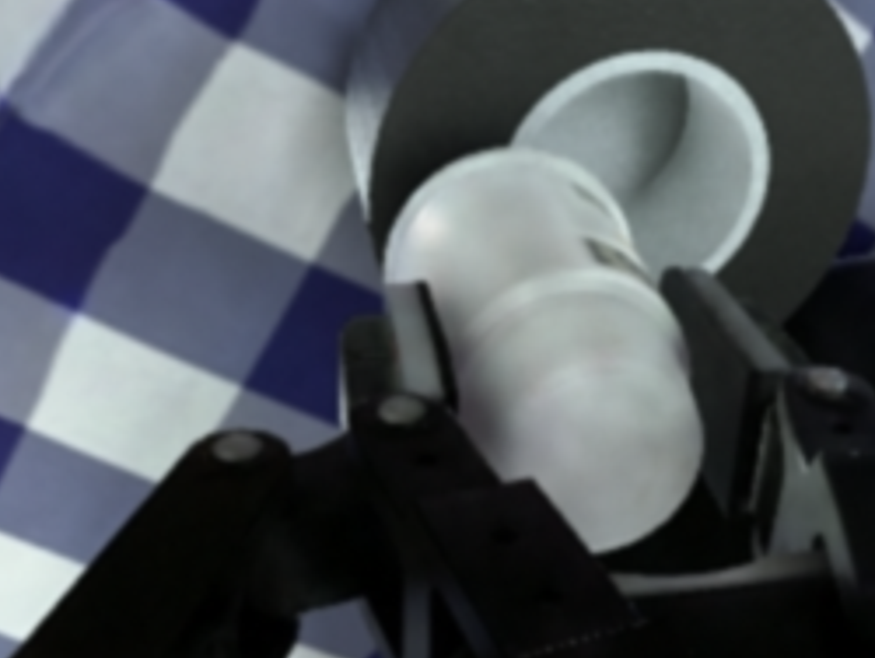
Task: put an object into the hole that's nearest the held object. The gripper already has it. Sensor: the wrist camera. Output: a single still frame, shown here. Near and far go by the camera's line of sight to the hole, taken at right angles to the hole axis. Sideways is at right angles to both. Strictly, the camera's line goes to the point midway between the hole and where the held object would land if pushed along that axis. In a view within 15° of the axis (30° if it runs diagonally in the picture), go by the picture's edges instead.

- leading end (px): [508, 268]
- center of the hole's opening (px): [637, 189]
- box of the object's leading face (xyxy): [383, 146, 628, 380]
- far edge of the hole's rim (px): [681, 279]
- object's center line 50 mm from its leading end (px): [567, 395]
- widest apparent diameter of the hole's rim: 250 px
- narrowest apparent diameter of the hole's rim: 211 px
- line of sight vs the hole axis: 33.4°
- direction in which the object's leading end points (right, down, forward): [0.02, -0.34, 0.94]
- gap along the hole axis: 16 mm
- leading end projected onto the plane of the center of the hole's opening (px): [490, 225]
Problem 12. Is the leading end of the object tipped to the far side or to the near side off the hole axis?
far side
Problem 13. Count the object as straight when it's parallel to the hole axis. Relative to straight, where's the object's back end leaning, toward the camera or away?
It's leaning toward the camera.
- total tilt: 10.6°
